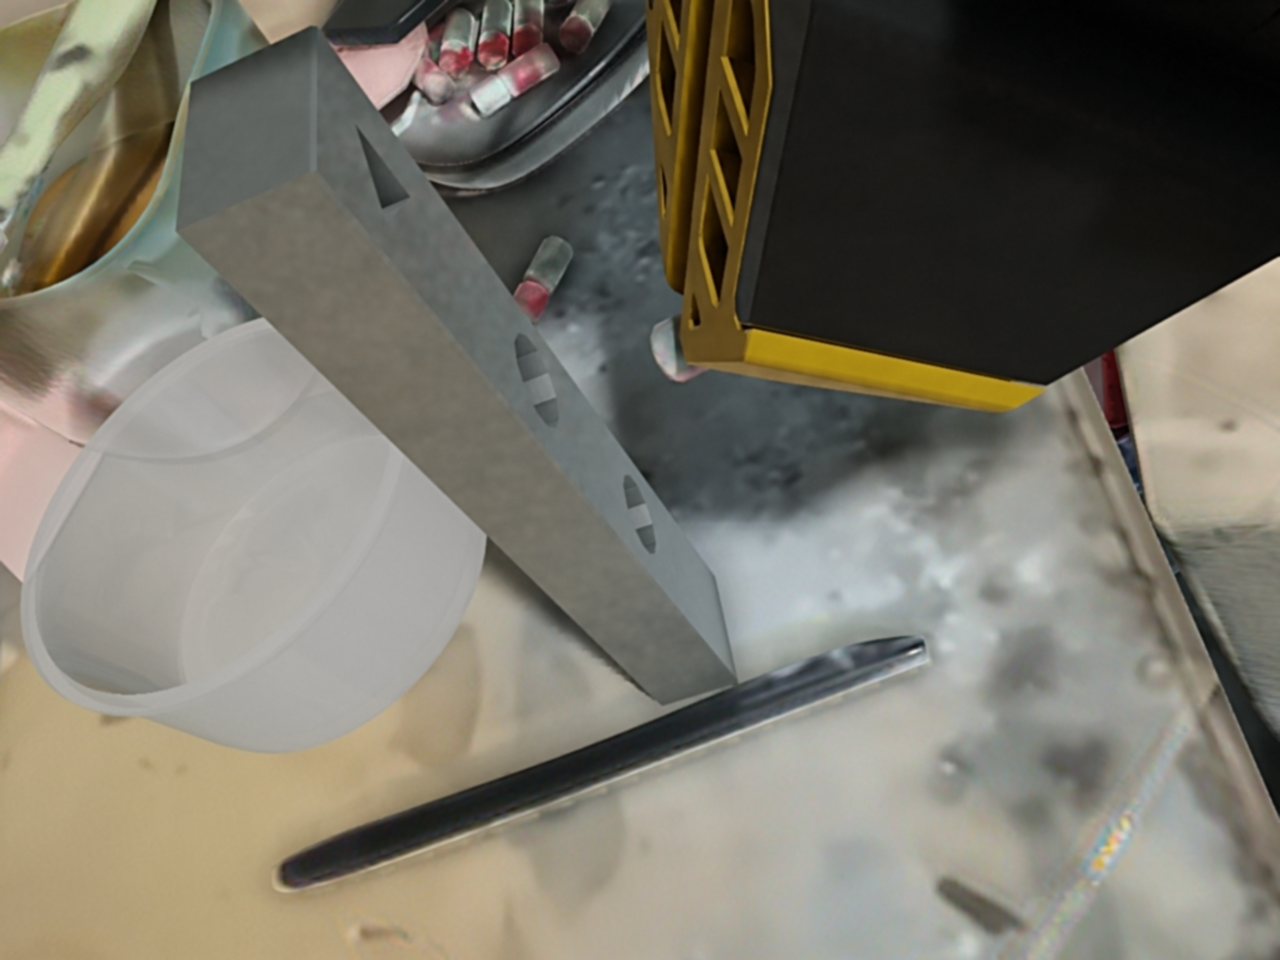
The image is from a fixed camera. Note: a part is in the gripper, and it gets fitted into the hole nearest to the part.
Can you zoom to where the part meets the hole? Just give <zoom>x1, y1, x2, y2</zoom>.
<zoom>470, 280, 710, 520</zoom>
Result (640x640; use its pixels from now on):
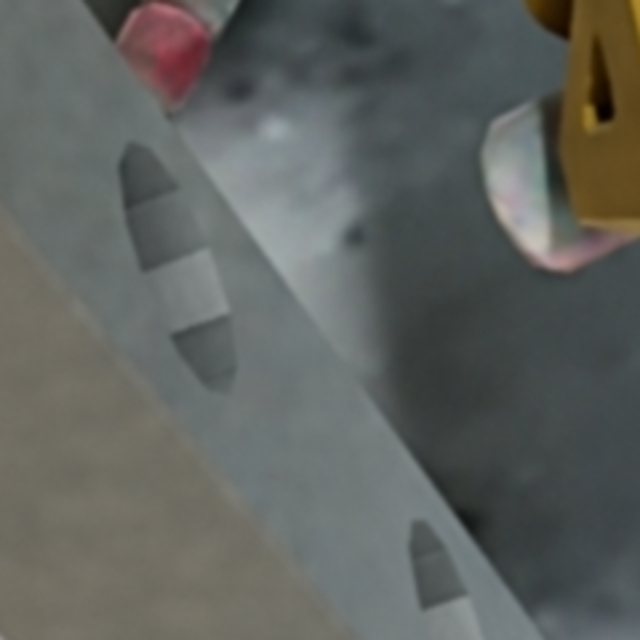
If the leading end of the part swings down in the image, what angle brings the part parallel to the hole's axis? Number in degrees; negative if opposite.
-6
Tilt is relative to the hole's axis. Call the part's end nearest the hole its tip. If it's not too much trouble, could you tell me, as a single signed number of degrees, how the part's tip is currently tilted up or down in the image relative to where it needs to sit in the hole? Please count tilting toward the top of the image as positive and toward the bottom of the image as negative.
-6°
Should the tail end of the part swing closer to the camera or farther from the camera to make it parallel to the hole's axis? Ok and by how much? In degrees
farther, 8 degrees
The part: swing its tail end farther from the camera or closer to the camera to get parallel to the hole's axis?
farther
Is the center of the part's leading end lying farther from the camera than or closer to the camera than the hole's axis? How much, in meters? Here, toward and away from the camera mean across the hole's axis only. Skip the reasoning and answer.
closer, 0.0056 m
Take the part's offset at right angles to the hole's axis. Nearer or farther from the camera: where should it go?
farther
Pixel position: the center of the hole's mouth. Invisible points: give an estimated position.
x=179, y=268
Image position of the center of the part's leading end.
x=513, y=205
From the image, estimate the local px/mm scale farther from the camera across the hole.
5.1
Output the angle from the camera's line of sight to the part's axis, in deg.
73 degrees
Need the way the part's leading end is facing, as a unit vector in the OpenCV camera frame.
[-0.85, 0.40, 0.35]
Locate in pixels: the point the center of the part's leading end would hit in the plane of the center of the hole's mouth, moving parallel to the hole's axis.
x=172, y=332
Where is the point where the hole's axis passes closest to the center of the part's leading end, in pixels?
x=510, y=143
